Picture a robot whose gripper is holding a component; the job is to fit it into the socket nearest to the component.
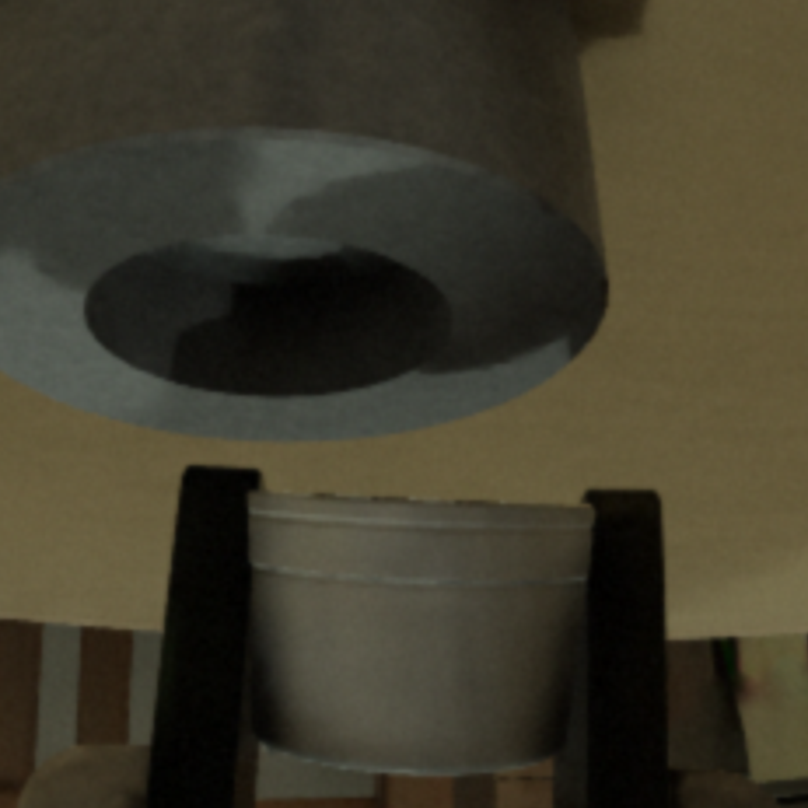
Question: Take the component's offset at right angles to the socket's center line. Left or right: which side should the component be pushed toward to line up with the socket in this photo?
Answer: left

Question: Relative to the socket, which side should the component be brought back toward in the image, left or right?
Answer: Left

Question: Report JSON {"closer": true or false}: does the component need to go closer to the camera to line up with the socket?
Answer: {"closer": true}

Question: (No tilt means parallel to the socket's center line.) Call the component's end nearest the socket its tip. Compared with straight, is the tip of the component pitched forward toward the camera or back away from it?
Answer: The tip is pitched forward toward the camera.

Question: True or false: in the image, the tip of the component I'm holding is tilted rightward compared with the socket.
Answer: True

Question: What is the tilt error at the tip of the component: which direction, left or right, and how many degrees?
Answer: Right, 3°
